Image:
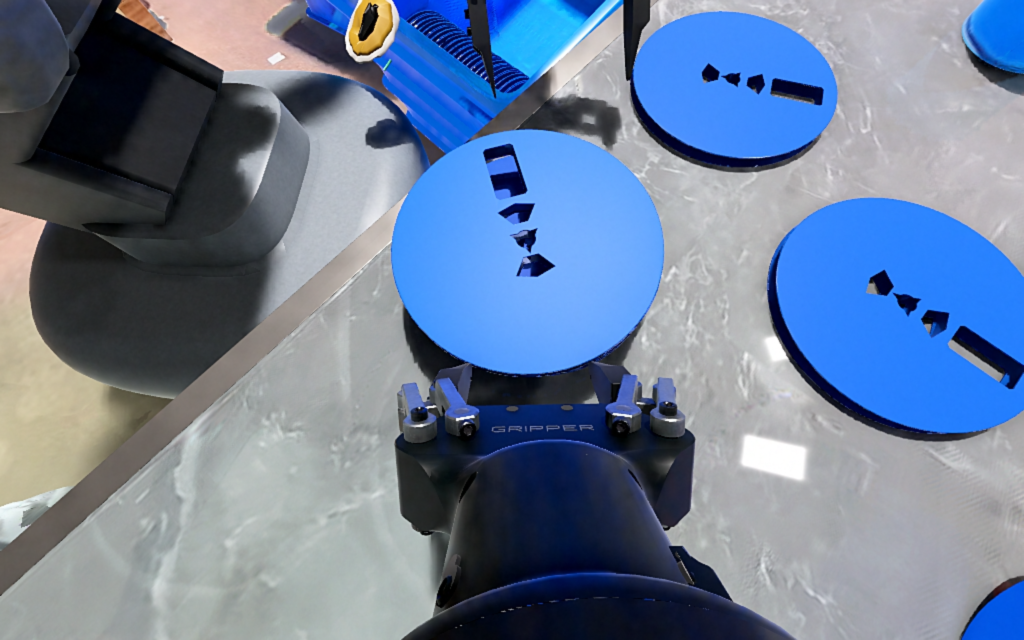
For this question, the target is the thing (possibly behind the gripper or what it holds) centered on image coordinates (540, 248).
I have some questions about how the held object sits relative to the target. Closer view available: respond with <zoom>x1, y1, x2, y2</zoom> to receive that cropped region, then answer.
<zoom>220, 30, 690, 500</zoom>
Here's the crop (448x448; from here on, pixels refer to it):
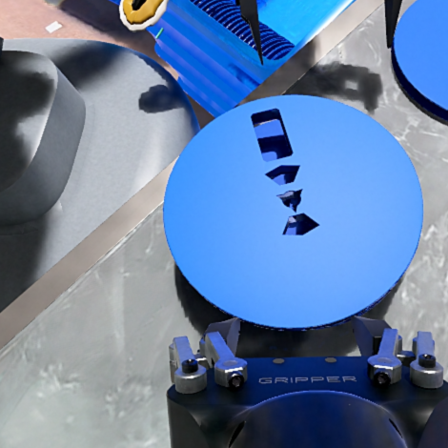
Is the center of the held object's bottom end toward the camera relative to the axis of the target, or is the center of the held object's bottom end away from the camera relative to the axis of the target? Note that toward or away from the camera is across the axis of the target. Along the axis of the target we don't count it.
toward
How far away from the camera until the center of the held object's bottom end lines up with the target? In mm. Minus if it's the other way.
+10.9
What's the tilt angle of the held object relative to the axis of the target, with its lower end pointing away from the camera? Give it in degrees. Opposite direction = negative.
+1
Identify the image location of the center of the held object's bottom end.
(291, 207)
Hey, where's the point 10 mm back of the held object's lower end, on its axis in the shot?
(291, 200)
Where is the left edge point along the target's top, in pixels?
(192, 205)
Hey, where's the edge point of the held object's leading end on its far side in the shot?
(295, 106)
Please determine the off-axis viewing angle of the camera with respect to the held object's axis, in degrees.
28°
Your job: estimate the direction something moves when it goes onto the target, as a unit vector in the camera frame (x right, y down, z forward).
[0.04, 0.32, 0.95]
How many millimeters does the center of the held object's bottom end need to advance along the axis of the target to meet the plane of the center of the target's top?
19.8 mm
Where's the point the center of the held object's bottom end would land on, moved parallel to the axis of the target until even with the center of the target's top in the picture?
(291, 220)
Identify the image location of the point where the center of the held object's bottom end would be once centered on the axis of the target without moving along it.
(306, 194)
